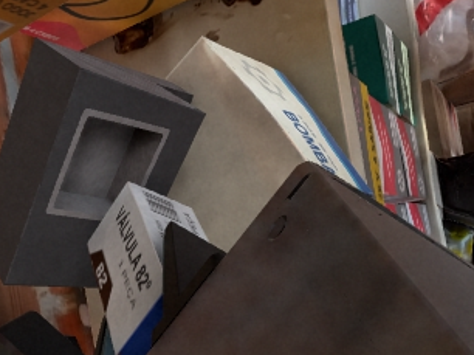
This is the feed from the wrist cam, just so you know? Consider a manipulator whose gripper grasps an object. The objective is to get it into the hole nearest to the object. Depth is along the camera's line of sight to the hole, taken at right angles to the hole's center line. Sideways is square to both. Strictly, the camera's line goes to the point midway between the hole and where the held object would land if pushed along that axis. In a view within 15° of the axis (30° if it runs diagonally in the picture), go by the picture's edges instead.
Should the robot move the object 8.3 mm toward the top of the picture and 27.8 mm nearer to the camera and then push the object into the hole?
No. Swing the object's rear end 14° toward the top of the picture and 15° further from the camera, pivoting on its leading end. Roll it 6° anticlockwise, as seen from its rear end. Then make that move, and slide it straight in.
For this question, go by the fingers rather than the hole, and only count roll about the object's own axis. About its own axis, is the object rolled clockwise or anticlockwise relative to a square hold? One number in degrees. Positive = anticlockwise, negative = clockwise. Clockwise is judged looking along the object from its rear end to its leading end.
-1
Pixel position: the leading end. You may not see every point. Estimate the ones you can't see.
[139, 225]
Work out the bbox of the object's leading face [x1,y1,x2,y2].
[86, 177, 192, 268]
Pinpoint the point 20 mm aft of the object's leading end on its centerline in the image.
[148, 251]
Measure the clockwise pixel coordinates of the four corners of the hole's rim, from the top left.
[88, 111], [163, 134], [125, 219], [52, 208]
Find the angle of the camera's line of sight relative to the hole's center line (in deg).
39°
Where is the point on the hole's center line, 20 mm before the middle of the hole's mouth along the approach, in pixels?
[133, 192]
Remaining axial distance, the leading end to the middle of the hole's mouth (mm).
7.9 mm
